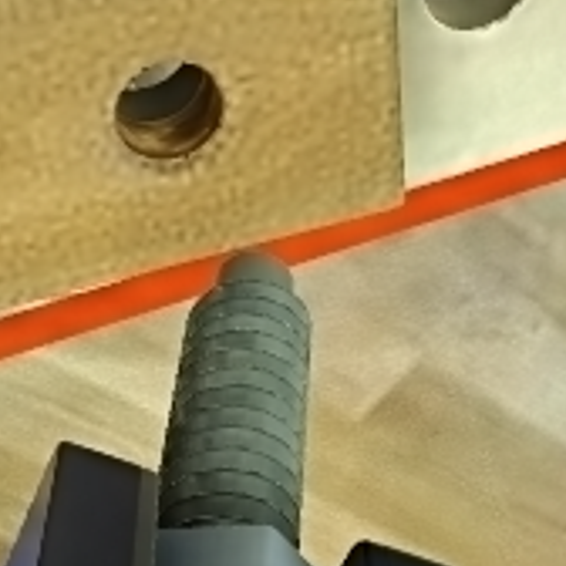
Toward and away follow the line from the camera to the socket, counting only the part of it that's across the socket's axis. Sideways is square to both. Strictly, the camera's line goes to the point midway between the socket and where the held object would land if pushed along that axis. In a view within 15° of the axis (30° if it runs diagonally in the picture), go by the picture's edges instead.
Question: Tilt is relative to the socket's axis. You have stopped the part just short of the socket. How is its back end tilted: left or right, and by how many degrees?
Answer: Left, 17.3°
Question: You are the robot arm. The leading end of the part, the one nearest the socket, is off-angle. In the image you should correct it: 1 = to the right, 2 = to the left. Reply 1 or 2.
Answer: 2
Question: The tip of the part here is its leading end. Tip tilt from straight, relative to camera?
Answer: 10.0° away from the camera.
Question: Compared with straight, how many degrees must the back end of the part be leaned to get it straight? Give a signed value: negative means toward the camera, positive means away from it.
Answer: +10.0°
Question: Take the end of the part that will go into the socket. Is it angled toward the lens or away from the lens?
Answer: Away from the lens
